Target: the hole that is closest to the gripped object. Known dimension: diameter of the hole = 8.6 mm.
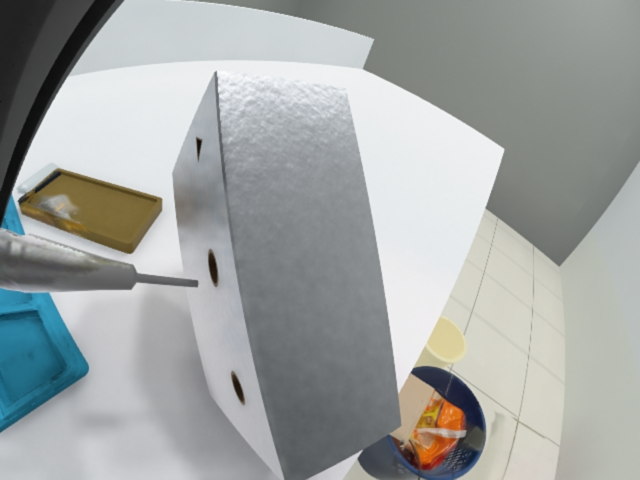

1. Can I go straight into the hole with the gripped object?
No. Swing the gripped object's rear end 14° toward the bottom of the picture and 8° to the far side, pivoting on its leading end. Move the gripped object 4 mm toward the top of the picture and 1 mm to the near side. Then slide it straight in.
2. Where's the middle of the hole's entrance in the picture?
(212, 268)
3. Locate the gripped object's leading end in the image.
(197, 283)
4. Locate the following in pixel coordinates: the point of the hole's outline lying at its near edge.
(216, 267)
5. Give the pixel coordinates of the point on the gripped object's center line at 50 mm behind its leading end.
(12, 260)
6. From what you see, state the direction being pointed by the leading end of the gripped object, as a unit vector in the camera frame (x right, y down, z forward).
[0.77, 0.14, 0.63]
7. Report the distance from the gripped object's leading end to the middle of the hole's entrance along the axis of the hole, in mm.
5 mm
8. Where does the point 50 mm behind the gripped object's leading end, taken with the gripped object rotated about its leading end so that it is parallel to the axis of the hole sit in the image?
(21, 310)
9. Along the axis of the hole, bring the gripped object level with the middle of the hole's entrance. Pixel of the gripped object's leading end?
(214, 280)
